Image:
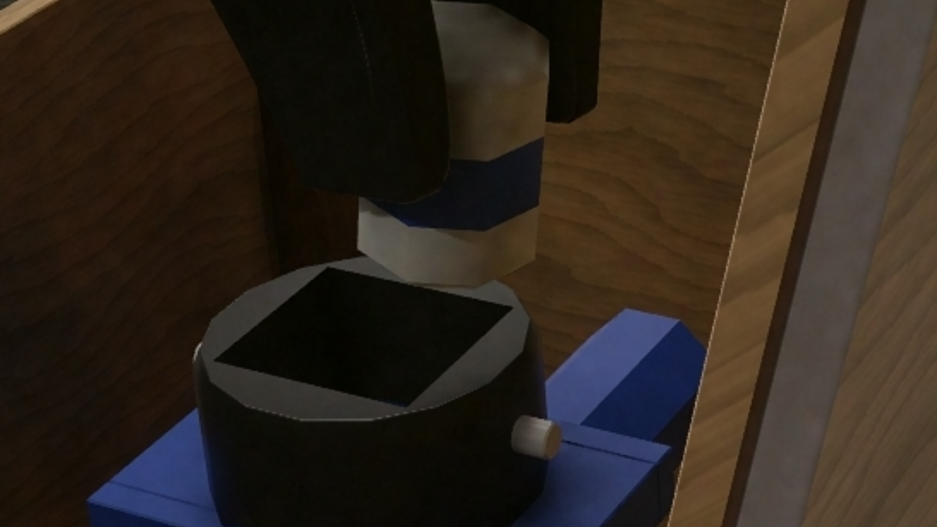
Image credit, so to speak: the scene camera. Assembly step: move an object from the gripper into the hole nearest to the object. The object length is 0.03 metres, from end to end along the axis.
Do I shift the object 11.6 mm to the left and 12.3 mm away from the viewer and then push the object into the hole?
No. Swing the object's upper end 6.6° to the left and 6.6° away from the viewer, pivoting on its bottom. Then make that move, and slide it straight in.
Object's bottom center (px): (447, 247)
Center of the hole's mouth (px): (365, 333)
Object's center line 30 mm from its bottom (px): (458, 38)
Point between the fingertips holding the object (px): (458, 137)
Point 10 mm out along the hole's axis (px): (358, 267)
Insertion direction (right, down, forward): [0.06, 0.87, 0.48]
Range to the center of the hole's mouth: 34.8 cm
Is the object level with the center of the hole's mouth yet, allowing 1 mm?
No
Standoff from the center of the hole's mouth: 18.3 mm
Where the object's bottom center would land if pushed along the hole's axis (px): (458, 371)
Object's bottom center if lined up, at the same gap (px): (351, 212)
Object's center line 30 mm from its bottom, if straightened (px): (427, 27)
